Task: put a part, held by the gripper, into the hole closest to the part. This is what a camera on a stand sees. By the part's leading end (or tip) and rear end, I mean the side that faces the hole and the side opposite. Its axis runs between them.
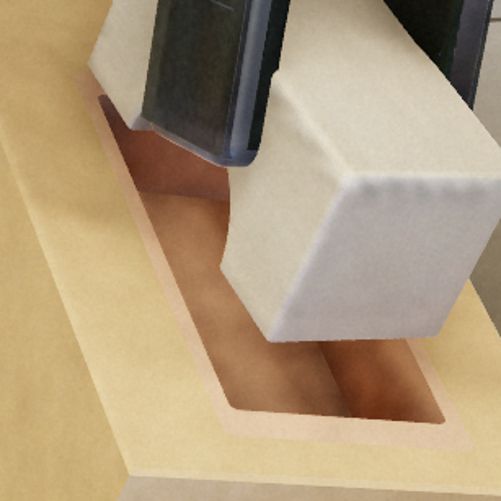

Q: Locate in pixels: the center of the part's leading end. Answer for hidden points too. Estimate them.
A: x=256, y=198
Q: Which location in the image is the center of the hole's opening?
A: x=265, y=253
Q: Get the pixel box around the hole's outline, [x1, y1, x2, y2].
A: [95, 93, 448, 424]
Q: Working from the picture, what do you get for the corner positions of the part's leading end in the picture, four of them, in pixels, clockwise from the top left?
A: x=83, y=64, x=248, y=70, x=439, y=339, x=265, y=345
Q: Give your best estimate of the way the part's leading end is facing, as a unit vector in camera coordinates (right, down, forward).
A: [-0.36, 0.75, 0.55]
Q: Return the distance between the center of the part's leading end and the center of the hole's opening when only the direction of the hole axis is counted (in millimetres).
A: 6 mm
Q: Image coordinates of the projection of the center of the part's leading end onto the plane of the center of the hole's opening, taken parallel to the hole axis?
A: x=240, y=231
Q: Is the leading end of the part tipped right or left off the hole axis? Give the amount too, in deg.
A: Right, 2°
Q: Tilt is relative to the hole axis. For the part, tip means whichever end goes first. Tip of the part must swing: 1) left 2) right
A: 1
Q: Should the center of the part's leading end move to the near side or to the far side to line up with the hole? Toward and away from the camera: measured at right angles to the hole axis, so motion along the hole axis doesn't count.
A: Near side
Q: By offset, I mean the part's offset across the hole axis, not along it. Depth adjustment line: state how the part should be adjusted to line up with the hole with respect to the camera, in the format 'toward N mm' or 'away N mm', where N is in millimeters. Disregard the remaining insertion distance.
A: toward 2 mm
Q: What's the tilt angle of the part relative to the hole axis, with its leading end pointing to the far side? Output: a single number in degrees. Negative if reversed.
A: -1
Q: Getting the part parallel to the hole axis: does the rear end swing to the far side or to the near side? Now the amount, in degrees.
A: Near side, 1°
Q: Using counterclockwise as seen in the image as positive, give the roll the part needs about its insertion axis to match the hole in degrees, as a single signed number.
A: -8
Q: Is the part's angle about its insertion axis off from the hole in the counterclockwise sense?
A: Yes.
